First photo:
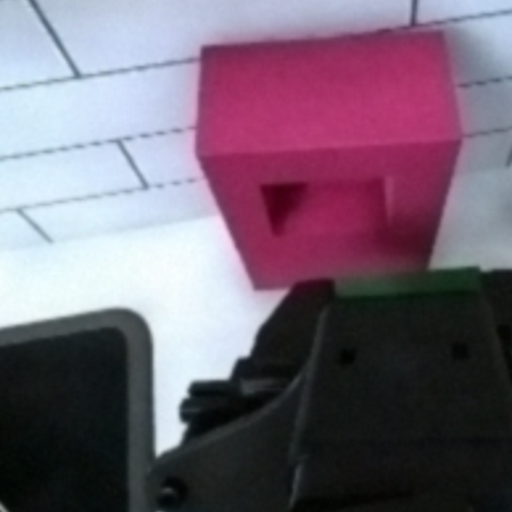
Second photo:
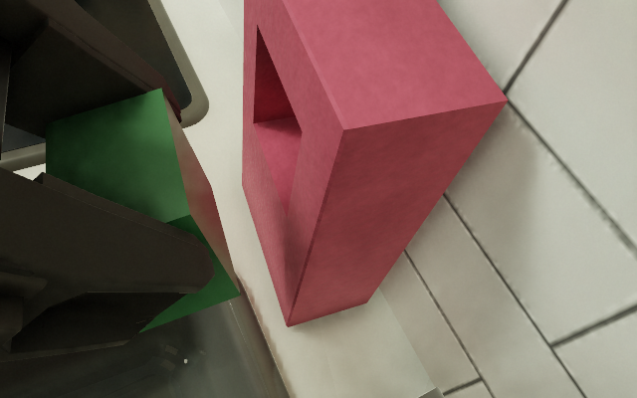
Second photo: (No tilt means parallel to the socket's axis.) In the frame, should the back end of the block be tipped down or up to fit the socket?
up
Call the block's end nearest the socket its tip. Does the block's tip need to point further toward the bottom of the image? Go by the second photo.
Yes
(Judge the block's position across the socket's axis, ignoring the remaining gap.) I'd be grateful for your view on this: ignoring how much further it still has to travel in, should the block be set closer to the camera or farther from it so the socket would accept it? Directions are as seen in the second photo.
farther
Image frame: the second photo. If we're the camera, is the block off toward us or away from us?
toward us
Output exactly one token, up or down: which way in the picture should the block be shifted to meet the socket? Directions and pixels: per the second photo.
up
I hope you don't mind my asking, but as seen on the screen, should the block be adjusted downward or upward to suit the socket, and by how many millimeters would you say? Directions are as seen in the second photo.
Upward, 14.2 mm
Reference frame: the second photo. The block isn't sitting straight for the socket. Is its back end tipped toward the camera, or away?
Away
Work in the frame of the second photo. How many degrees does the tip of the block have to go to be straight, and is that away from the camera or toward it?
10°, away from the camera
